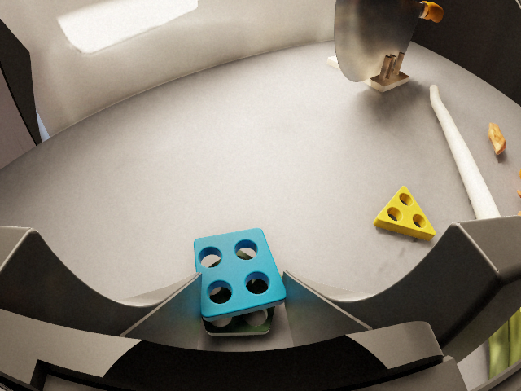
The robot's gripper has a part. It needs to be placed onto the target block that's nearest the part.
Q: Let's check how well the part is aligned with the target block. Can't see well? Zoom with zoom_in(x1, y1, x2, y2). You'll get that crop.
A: zoom_in(150, 170, 340, 360)
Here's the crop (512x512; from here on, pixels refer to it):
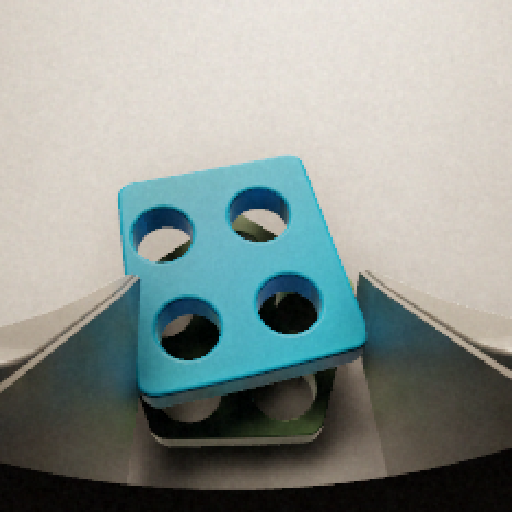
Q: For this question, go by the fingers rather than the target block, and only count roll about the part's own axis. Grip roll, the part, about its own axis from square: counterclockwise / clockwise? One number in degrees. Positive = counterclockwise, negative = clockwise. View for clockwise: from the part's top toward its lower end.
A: 13
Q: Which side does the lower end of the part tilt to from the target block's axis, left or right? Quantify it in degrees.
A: 1° right
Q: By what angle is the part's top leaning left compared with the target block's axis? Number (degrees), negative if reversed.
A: 1
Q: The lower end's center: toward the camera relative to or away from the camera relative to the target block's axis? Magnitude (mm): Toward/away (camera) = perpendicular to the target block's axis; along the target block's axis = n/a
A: 7.9 mm away
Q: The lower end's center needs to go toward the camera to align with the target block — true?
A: yes
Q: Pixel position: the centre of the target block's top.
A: (234, 329)
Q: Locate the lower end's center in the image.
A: (230, 282)
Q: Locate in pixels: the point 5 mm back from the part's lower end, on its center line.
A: (229, 272)
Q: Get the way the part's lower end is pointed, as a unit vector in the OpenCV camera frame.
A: [-0.05, 0.66, 0.75]
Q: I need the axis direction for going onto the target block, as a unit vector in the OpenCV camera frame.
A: [-0.06, 0.65, 0.76]
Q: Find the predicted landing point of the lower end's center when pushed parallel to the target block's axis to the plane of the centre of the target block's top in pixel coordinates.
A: (230, 293)
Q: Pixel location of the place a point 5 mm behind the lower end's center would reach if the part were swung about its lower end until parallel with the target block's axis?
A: (229, 272)
